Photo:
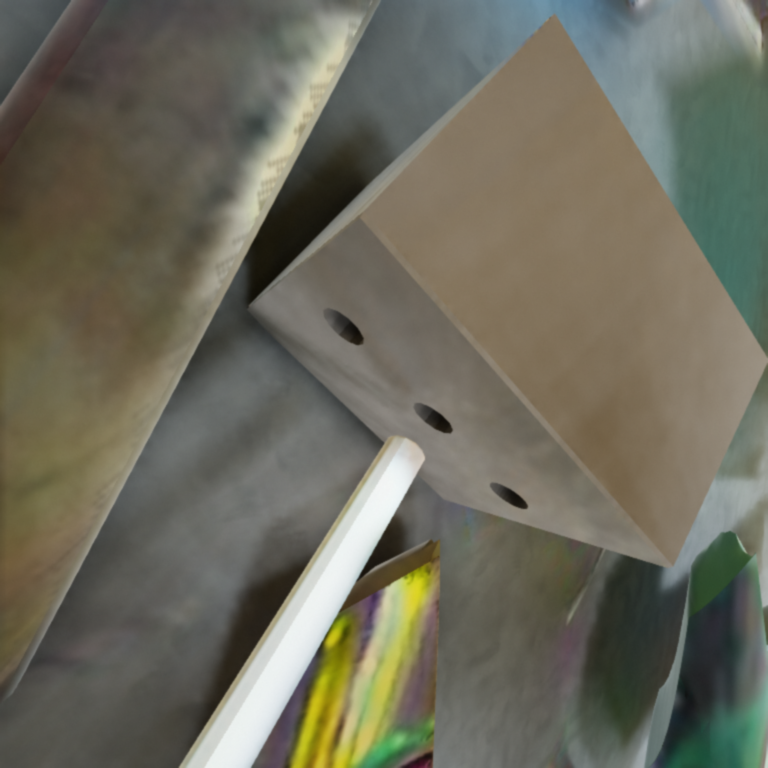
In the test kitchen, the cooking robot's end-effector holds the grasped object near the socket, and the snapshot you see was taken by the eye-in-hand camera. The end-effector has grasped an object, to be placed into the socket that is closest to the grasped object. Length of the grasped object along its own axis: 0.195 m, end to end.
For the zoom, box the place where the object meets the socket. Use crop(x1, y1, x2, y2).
crop(260, 380, 490, 610)
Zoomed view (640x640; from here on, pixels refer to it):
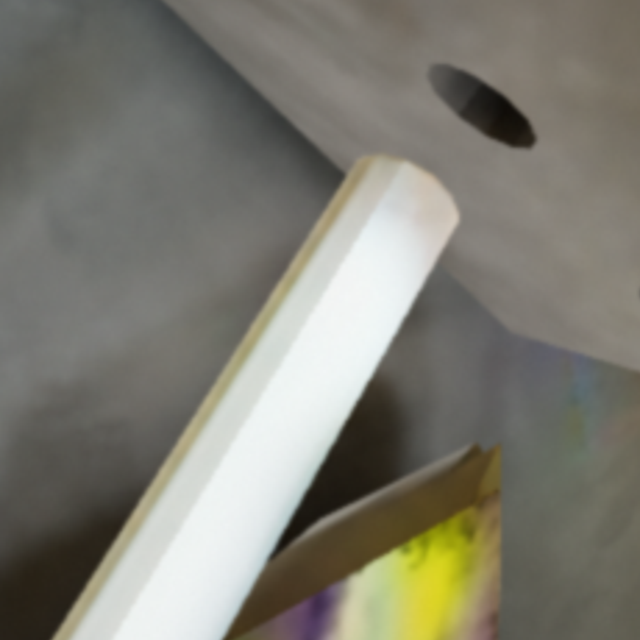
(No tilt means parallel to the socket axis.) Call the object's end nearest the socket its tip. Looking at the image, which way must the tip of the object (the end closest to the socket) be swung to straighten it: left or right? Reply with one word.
right
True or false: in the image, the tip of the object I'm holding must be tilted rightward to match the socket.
True
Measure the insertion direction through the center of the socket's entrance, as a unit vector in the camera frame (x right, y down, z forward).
[0.59, -0.74, 0.33]
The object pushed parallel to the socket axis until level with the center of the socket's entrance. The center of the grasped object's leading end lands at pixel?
(463, 113)
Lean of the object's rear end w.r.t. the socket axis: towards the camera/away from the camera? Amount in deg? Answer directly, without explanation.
13° towards
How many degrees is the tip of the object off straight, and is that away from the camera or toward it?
13°, away from the camera
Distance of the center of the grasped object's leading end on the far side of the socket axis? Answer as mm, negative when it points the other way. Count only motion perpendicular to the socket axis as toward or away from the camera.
3.2
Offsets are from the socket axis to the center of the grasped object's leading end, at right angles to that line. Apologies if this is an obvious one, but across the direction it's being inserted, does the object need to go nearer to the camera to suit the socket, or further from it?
nearer
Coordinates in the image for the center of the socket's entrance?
(480, 106)
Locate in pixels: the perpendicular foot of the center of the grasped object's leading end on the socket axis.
(424, 182)
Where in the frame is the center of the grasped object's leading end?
(409, 187)
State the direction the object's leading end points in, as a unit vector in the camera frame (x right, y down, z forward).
[0.48, -0.69, 0.54]
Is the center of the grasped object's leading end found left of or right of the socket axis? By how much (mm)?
0.6 mm left
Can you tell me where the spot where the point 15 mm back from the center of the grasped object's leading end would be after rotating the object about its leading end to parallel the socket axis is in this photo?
(273, 373)
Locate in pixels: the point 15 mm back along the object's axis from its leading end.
(297, 374)
